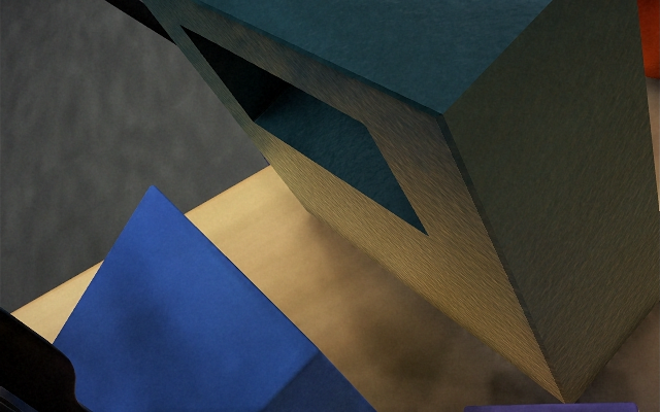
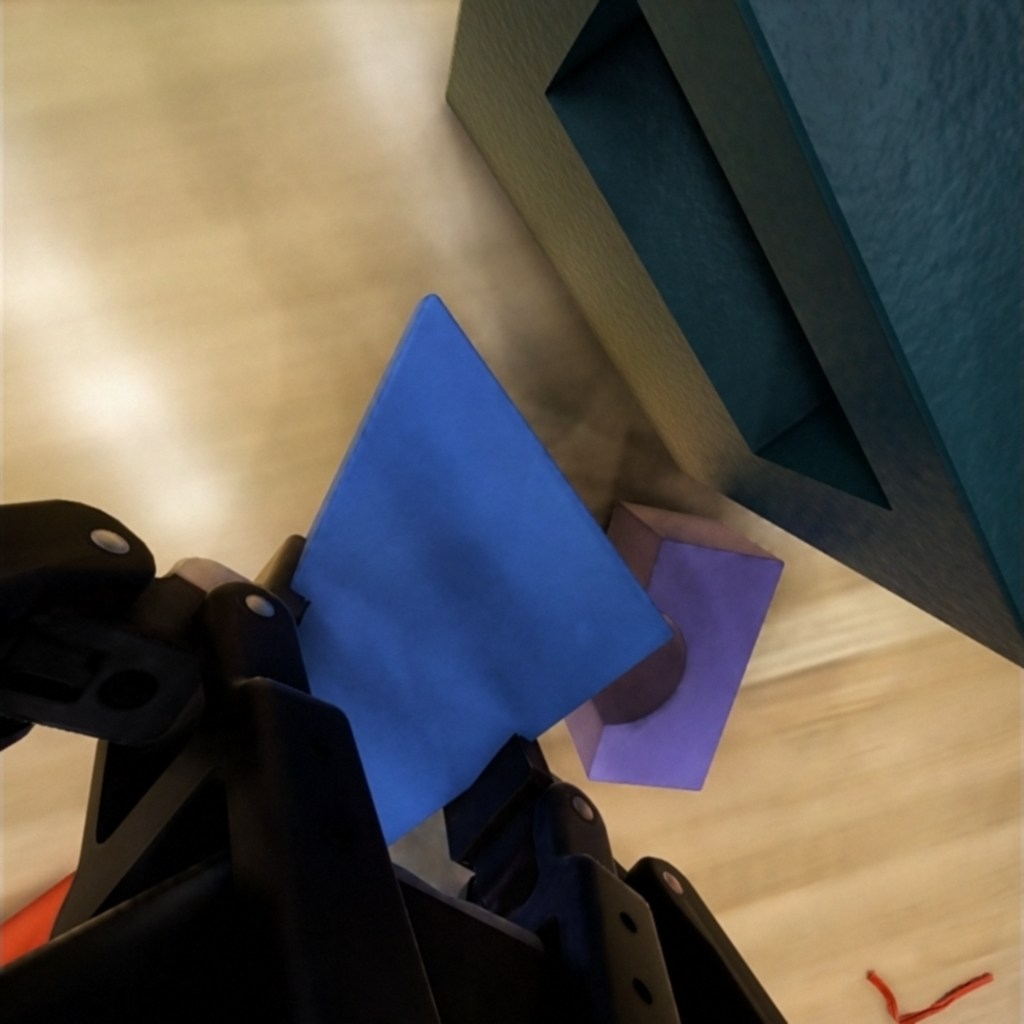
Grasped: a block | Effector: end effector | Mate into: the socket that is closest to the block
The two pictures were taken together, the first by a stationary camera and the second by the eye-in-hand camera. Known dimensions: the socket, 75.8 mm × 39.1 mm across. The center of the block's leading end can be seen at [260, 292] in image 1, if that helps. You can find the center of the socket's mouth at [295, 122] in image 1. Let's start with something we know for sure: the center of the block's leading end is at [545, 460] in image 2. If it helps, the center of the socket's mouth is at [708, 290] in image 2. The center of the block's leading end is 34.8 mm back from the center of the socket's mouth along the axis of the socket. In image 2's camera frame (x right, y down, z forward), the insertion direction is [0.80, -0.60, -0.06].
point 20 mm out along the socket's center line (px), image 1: [236, 180]
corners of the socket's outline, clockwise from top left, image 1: [178, 23], [364, 124], [429, 237], [252, 121]
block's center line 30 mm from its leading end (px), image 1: [167, 383]
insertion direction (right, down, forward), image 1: [0.69, -0.71, 0.16]
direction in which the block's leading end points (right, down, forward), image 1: [0.71, -0.69, 0.18]
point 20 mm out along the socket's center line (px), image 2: [602, 369]
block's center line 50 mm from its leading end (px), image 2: [339, 613]
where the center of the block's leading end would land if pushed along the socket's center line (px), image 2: [692, 350]
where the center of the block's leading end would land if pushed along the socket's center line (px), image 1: [358, 190]
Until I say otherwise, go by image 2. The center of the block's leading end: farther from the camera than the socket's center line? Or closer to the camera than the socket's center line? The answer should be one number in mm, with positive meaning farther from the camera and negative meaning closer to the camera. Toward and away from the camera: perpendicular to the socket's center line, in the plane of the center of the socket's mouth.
22
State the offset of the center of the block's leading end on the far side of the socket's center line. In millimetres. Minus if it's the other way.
22
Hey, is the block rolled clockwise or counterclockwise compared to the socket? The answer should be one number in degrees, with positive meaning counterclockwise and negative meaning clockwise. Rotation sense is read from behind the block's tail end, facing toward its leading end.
-1
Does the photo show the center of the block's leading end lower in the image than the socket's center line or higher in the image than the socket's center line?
lower
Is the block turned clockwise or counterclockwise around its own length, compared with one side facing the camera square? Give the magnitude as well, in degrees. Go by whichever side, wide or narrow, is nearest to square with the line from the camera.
clockwise, 18°
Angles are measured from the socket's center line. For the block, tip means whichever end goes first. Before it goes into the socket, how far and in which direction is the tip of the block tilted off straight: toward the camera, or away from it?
2° away from the camera
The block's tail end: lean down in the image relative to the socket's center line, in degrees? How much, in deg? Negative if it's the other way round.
0
